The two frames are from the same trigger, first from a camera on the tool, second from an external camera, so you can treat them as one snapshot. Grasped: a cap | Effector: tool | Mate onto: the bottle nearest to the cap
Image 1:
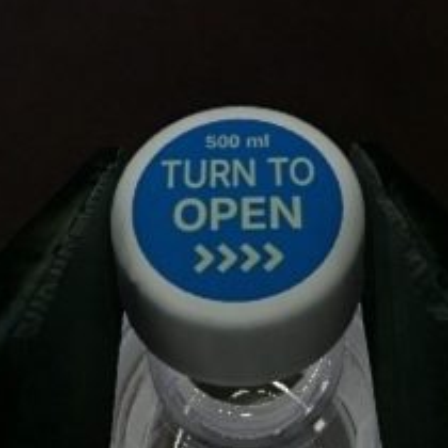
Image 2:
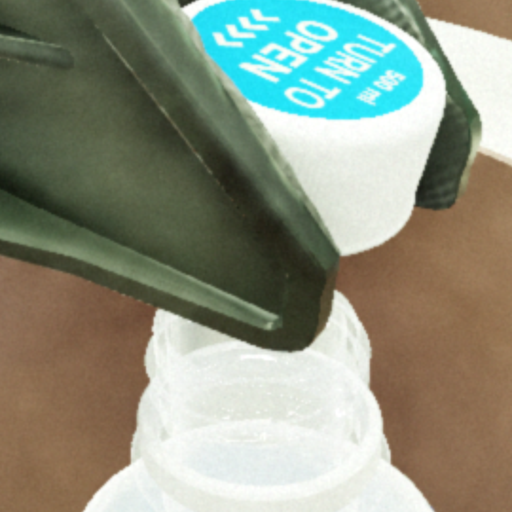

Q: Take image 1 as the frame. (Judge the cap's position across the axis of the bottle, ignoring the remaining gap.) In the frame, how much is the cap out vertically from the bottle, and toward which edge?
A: 2 mm, toward the top edge

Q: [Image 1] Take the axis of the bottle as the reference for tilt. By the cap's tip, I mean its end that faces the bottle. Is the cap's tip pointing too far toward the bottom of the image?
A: Yes

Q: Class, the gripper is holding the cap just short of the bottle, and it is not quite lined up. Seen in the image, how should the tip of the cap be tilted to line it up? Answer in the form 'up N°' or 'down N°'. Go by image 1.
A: up 13.5°
